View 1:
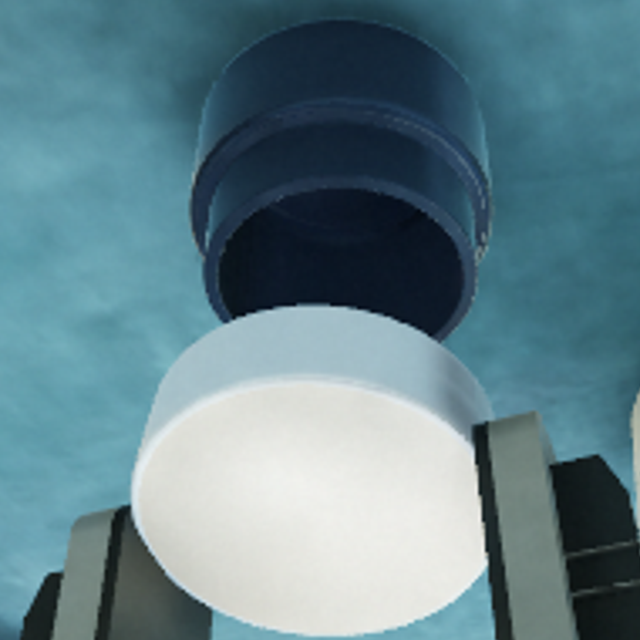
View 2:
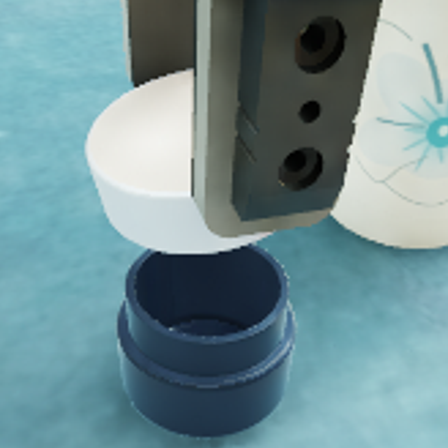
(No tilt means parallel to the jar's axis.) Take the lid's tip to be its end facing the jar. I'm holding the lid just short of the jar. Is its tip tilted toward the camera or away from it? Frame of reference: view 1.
Away from the camera.
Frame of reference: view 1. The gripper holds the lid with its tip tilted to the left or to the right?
The tip is tilted to the right.
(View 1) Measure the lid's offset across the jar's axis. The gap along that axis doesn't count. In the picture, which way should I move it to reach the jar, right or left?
right
